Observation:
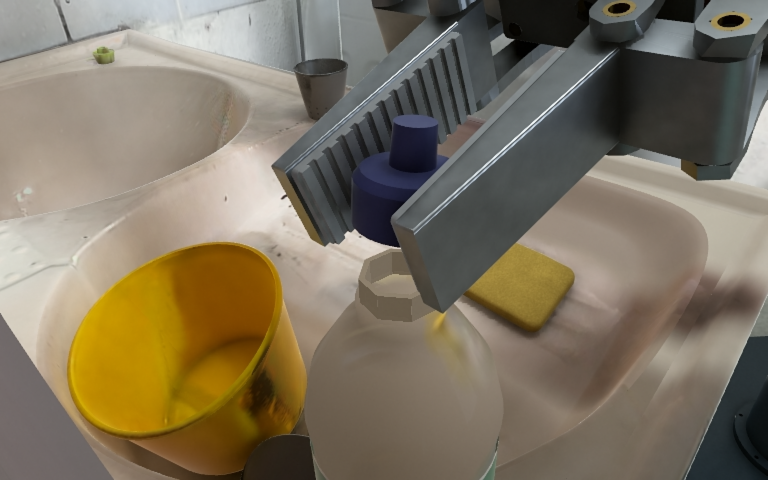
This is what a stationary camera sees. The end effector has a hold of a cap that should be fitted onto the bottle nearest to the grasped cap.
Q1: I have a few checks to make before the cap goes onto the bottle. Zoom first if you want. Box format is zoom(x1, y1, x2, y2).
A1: zoom(230, 60, 560, 390)
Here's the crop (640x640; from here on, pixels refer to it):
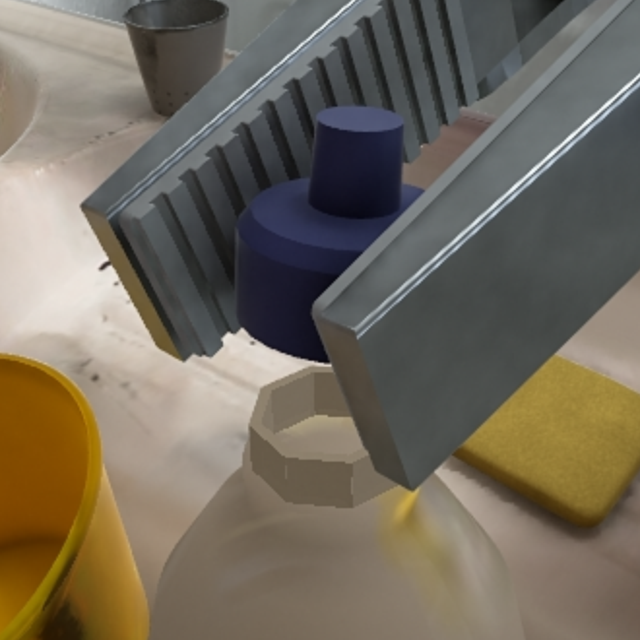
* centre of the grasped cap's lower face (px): (347, 311)
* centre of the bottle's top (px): (330, 410)
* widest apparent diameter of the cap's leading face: 226 px
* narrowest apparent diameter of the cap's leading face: 99 px
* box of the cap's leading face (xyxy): [234, 266, 459, 366]
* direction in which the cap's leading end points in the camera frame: [-0.04, 0.88, 0.47]
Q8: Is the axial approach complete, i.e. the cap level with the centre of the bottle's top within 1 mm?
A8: no
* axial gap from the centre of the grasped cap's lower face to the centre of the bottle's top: 14.9 mm
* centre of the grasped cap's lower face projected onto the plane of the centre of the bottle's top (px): (348, 417)
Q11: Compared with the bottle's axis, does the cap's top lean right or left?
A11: right
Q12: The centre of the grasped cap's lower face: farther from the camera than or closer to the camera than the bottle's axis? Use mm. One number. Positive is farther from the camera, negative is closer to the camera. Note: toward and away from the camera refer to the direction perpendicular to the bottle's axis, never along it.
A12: -1.5
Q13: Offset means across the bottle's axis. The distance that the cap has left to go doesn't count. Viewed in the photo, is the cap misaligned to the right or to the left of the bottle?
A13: Right
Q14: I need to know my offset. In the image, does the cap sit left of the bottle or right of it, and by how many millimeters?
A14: Right of it, 2.2 mm
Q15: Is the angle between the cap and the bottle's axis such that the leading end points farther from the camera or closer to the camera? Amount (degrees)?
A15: closer, 6.1°
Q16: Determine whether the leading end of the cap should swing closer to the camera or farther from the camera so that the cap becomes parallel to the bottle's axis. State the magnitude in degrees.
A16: farther, 6.1°
